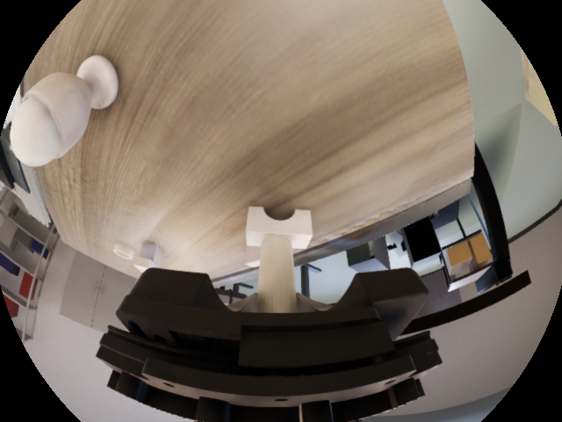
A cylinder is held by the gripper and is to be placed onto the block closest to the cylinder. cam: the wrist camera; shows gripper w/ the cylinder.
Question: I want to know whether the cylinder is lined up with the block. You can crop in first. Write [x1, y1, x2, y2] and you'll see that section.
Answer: [230, 200, 360, 330]
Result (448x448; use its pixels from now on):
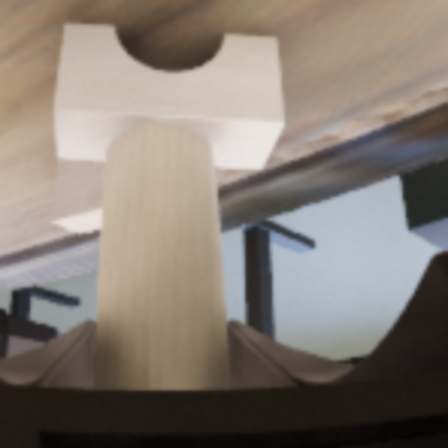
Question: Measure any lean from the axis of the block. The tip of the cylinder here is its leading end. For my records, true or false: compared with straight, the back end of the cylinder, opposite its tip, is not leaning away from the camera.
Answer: True
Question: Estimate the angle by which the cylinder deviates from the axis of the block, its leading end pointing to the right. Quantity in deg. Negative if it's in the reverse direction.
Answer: -1.2
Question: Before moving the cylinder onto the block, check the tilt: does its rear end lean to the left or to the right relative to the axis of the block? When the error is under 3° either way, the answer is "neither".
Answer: neither
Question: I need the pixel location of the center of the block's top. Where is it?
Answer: x=165, y=143
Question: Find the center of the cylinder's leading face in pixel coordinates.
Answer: x=159, y=160
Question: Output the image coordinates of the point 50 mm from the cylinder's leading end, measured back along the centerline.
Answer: x=160, y=321
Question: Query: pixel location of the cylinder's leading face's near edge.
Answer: x=159, y=121
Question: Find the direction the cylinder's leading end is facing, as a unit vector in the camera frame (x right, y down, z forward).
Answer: [-0.02, -0.62, 0.78]
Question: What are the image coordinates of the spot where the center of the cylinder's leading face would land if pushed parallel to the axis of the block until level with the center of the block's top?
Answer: x=160, y=143
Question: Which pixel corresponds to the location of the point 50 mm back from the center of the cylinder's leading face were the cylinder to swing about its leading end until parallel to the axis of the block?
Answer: x=156, y=339
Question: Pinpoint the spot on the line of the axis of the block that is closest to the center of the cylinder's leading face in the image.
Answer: x=165, y=160
